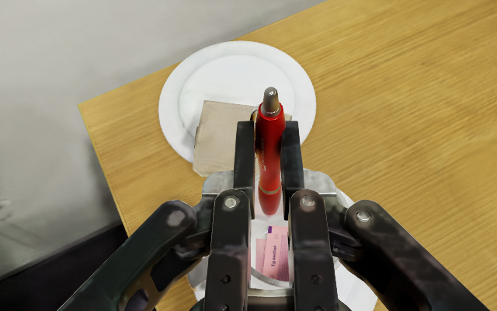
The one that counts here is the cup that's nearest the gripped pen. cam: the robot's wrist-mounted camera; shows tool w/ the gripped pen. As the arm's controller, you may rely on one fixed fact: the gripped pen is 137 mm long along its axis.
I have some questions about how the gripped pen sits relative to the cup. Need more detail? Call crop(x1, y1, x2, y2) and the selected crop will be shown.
crop(150, 71, 390, 311)
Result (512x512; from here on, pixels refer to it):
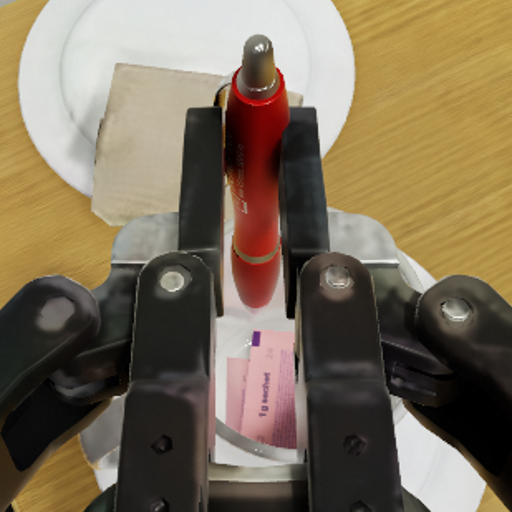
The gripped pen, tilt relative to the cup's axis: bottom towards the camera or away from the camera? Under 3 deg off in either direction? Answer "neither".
neither
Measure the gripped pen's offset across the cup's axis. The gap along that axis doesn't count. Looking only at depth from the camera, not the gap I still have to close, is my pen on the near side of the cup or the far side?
It's on the near side.
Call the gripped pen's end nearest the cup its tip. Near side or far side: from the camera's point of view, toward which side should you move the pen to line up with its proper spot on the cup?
Far side
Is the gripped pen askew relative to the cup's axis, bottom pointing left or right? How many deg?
0.6 deg right
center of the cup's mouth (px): (297, 322)
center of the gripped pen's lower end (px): (255, 307)
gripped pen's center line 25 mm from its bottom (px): (255, 278)
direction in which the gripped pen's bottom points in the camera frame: [0.04, 0.46, 0.89]
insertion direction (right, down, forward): [0.03, 0.45, 0.89]
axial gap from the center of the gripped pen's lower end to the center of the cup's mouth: 0.0258 m
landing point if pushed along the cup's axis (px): (254, 332)
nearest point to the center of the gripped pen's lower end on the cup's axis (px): (302, 297)
